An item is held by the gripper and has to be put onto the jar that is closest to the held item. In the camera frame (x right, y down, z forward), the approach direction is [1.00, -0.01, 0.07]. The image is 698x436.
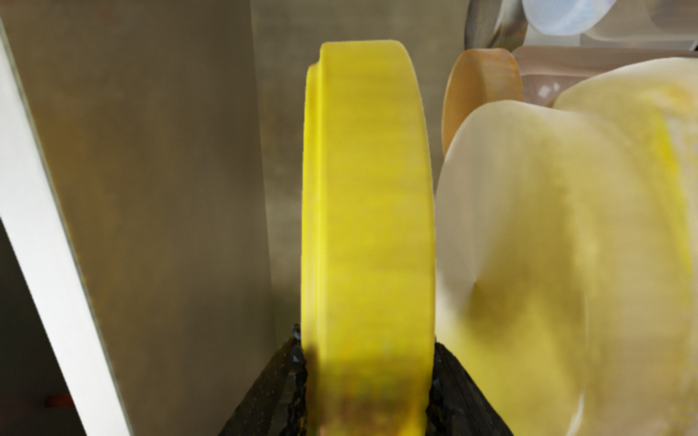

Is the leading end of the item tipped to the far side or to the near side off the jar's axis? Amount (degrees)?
Near side, 1°
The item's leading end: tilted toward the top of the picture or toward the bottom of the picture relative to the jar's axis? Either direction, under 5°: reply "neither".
neither
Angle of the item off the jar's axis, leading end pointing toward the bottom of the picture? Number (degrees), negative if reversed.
+1
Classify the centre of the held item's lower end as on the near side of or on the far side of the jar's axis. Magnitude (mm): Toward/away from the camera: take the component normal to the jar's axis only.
Near side, 5.1 mm
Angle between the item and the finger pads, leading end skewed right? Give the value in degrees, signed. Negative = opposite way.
+85
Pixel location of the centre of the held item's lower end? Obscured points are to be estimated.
(383, 256)
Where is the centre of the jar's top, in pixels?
(471, 285)
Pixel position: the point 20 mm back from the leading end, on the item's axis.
(315, 256)
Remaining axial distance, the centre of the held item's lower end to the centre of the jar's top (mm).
28.0 mm
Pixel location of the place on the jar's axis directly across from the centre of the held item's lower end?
(382, 287)
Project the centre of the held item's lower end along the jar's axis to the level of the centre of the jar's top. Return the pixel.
(475, 254)
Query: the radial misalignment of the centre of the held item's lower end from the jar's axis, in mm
10.5 mm
